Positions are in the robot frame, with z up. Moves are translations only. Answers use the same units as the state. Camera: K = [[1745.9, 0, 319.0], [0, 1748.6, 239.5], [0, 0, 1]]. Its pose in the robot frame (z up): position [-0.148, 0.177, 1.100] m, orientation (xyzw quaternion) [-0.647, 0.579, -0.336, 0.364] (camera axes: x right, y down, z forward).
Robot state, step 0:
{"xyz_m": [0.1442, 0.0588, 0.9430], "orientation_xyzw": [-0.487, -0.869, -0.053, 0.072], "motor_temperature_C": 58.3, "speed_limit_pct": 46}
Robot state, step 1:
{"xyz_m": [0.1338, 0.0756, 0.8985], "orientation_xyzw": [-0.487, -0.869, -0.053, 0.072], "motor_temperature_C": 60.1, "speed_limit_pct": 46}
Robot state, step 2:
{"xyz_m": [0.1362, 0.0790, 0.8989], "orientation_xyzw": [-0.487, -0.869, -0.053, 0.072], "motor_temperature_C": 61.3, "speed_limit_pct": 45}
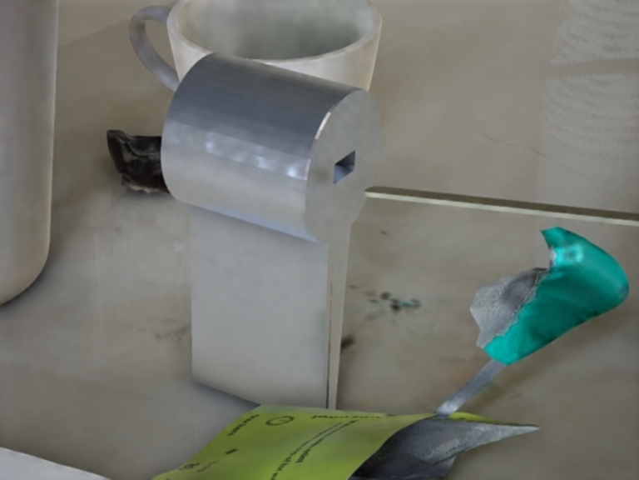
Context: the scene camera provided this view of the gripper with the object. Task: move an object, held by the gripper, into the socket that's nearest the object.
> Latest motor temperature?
61.3 C

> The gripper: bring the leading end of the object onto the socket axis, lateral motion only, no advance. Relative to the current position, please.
[-0.0009, 0.0004, 0.0050]

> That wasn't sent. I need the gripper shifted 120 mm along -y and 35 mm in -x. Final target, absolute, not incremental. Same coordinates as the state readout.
[0.1012, -0.0410, 0.8989]
